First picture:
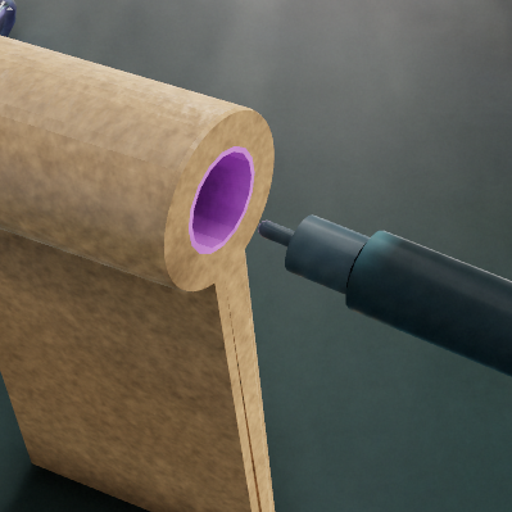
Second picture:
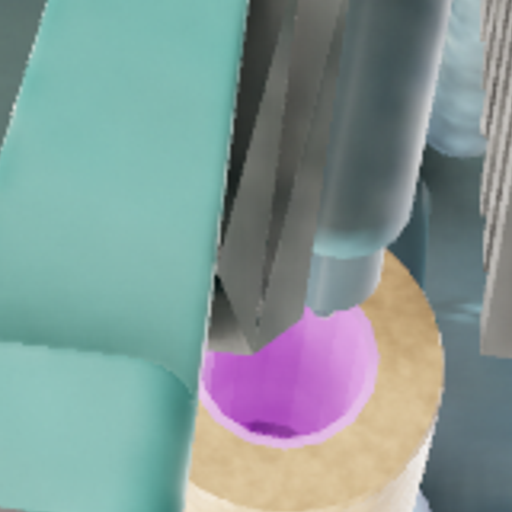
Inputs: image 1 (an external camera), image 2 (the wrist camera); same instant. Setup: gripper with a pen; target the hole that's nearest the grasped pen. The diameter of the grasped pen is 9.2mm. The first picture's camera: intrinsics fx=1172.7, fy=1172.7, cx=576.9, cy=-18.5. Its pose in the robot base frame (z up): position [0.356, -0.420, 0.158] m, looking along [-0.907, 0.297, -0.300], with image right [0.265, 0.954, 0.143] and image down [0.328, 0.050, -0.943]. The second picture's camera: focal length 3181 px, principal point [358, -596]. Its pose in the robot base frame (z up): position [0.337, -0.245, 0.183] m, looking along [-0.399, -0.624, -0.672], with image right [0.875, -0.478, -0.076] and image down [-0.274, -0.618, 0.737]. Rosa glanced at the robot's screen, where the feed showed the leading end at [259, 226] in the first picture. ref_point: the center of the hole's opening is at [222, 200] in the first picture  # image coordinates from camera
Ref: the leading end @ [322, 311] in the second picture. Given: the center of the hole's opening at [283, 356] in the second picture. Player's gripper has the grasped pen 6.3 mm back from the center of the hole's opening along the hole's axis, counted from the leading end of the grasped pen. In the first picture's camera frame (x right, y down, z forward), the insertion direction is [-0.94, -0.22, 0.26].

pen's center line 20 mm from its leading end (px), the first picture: [414, 289]
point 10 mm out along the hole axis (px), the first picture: [297, 223]
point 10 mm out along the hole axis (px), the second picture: [294, 288]
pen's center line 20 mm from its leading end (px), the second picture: [350, 140]
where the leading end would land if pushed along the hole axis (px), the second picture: [314, 353]
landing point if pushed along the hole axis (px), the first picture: [212, 211]
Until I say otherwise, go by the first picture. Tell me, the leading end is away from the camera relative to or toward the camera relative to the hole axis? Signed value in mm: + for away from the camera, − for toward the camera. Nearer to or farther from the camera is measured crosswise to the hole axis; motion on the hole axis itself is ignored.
-1.5
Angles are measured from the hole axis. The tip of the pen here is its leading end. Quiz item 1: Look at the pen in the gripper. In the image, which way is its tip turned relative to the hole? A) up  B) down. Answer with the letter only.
A
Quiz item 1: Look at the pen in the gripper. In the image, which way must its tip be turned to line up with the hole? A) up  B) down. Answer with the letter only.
B
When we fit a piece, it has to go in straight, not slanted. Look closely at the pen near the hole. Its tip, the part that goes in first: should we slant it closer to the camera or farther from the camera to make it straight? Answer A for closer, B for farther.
B
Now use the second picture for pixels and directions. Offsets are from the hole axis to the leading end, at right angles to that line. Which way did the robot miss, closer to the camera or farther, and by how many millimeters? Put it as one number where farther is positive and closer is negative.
+0.6 mm
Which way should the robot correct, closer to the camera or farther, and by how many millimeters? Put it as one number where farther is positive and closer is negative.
-0.6 mm
